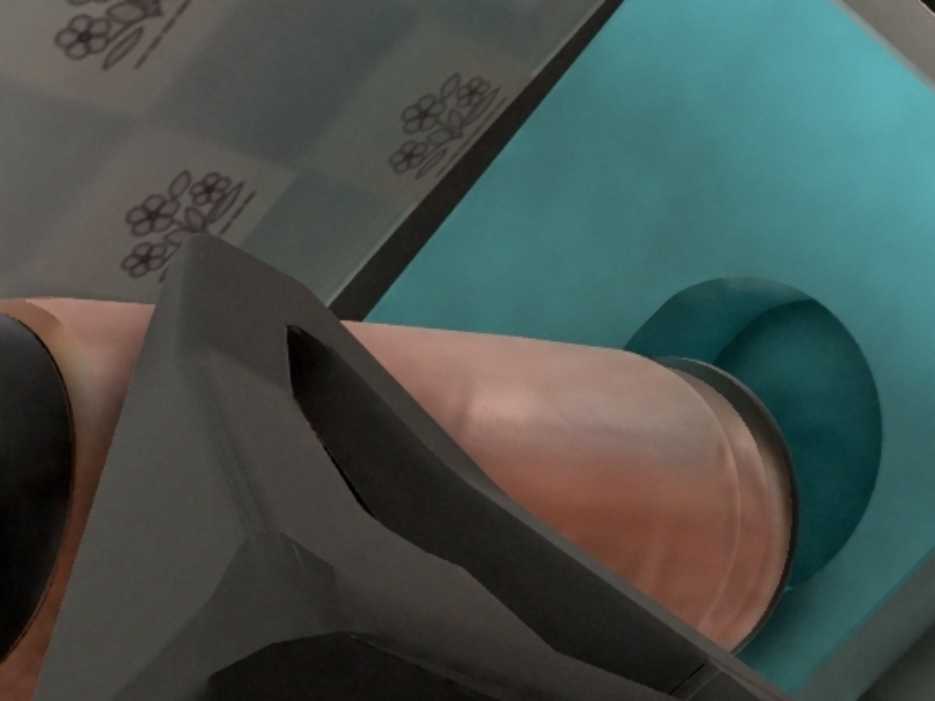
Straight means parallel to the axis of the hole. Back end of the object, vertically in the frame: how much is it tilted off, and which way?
1.9°, up
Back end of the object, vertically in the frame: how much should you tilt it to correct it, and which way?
1.9°, down
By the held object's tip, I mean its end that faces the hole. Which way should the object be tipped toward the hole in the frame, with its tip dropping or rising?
rising
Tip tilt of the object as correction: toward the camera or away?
As correction, the tip should be tilted 3.3° away from the camera.
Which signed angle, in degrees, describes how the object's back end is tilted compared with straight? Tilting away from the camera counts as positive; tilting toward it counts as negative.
+3.3°
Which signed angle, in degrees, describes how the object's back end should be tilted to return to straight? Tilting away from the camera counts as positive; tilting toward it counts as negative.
-3.3°
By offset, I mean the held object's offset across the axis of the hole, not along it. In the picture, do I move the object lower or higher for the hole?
Move it higher in the picture.
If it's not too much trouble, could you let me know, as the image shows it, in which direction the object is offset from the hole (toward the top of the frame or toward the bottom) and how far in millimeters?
Toward the bottom of the frame, 11.7 mm
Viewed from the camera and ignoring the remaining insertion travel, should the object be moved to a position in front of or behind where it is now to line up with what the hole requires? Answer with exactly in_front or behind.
in_front
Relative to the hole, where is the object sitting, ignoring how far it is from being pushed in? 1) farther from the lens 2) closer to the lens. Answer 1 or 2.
1
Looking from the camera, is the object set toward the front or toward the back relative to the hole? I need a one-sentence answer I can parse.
It is set toward the back.
